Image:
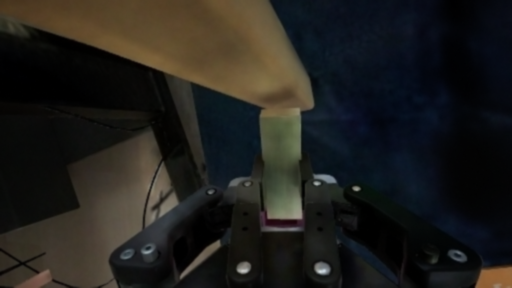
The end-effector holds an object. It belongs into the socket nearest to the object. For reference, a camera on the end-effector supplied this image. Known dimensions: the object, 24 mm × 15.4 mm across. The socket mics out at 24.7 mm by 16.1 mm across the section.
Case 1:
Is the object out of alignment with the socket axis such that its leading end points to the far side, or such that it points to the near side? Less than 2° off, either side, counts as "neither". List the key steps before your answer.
Leading end at (284, 212)
50 mm back along its center line: (281, 149)
If it were straight, that would be at (281, 150)
The difference has a component of 0.3 px to the far side
At about 0.69 px/mm, that's 0.3 / 0.69 = 0.4 mm
Its rear end leans asin(0.4 / 50) = 0° that way
So: neither
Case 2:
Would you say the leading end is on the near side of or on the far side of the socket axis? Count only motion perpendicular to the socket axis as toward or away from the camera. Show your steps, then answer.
Leading end at (284, 212), socket at (281, 217)
Gap along the axis ≈ 6.9 mm
Pushed straight in, it lands at (285, 219)
Its miss has a component of 2.5 px to the near side
Scale that way ≈ 0.91 px/mm
Offset = 2.5 / 0.91 = 2.7 mm
So: near side
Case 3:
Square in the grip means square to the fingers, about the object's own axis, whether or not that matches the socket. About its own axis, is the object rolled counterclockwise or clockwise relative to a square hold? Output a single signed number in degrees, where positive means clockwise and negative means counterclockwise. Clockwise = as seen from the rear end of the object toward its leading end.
+2
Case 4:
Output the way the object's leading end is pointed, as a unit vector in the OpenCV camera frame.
[0.08, 0.91, 0.41]
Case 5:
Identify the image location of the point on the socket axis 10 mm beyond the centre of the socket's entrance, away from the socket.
(280, 206)
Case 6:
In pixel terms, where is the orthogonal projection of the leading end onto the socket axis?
(280, 210)
